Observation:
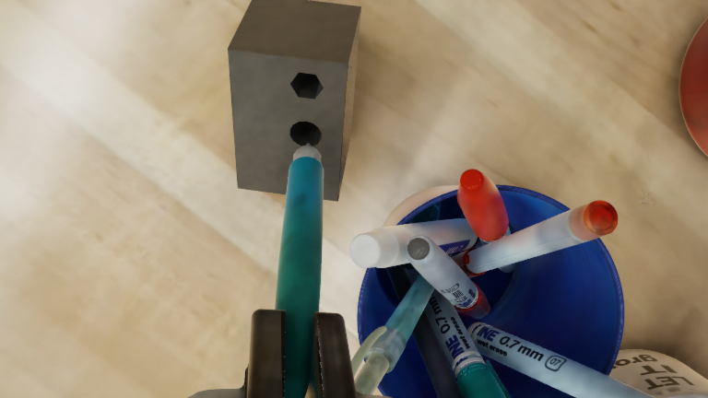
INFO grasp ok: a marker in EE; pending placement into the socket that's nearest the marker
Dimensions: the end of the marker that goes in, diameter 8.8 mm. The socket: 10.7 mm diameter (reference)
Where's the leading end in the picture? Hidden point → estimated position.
[308, 144]

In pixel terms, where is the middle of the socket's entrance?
[305, 134]

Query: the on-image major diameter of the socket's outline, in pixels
32 px

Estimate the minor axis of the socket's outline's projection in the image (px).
25 px

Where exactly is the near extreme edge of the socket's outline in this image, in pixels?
[309, 121]

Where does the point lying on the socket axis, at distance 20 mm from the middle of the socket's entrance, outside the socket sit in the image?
[294, 174]

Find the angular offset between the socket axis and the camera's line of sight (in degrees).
39°

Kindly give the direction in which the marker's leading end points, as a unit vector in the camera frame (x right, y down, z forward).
[-0.02, -0.61, 0.79]

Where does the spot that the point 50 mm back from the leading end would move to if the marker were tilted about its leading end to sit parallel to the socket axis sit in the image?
[277, 260]

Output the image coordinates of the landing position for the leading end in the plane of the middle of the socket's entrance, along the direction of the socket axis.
[310, 134]

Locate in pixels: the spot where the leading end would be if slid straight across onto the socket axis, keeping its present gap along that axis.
[303, 144]

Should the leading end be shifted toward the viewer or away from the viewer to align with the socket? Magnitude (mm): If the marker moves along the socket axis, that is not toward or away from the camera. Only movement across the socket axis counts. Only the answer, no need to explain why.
away, 0.5 mm

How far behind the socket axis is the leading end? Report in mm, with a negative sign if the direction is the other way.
-0.5

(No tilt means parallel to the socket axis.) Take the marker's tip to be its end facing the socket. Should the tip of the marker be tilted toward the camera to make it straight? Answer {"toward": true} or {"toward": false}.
{"toward": true}

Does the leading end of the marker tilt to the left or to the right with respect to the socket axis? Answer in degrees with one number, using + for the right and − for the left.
-6

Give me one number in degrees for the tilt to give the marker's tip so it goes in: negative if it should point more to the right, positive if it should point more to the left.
-6°
